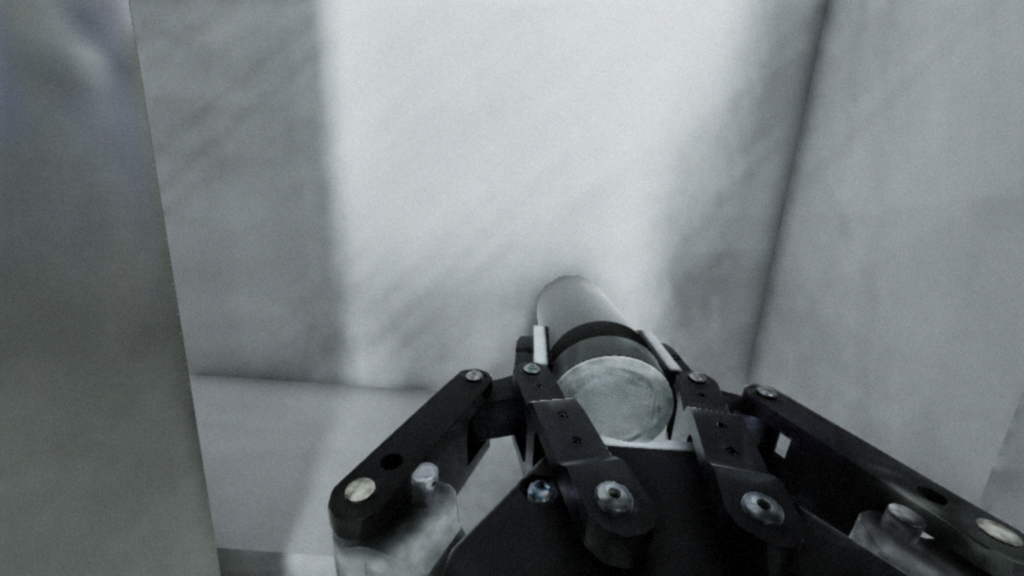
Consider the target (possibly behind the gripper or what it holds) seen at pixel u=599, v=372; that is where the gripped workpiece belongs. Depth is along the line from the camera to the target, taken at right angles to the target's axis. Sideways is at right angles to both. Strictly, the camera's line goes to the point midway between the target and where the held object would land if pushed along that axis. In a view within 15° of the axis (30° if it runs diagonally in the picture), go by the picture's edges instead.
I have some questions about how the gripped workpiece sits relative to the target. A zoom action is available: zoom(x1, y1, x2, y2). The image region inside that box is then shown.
zoom(460, 260, 690, 490)
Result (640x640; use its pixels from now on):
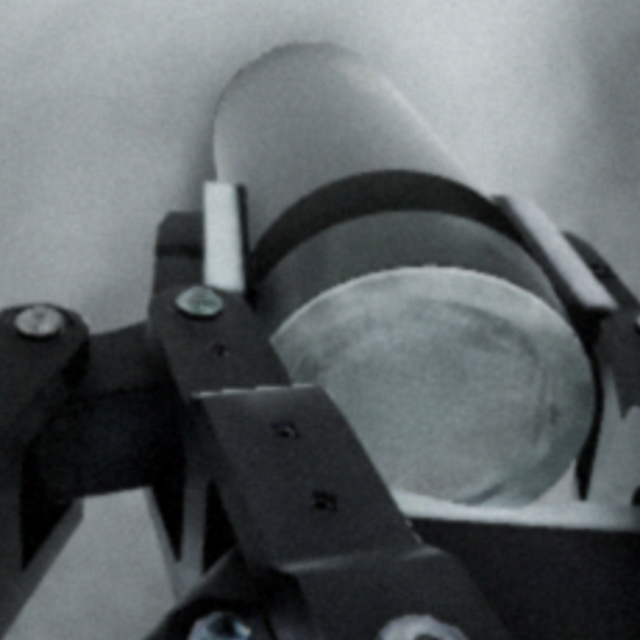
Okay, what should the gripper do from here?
Swing the gripped workpiece's tail end 6° right and 9° toward the camera, pivoting on its leading end. Move the gripped workpiece 2 mm toward the camera. Then slide it straight on.
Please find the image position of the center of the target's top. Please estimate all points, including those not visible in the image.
(387, 313)
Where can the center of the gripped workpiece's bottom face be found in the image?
(399, 345)
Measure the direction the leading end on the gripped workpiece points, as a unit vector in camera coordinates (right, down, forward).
[0.06, -0.40, 0.92]
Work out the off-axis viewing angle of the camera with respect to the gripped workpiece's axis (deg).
39°
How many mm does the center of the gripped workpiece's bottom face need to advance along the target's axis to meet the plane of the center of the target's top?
5 mm
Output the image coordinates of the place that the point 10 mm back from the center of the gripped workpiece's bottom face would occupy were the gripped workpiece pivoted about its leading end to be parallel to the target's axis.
(415, 385)
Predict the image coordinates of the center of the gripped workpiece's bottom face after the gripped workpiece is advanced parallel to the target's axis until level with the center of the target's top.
(392, 328)
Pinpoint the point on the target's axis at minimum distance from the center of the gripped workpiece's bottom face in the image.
(394, 330)
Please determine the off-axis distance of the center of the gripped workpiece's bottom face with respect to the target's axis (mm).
2 mm
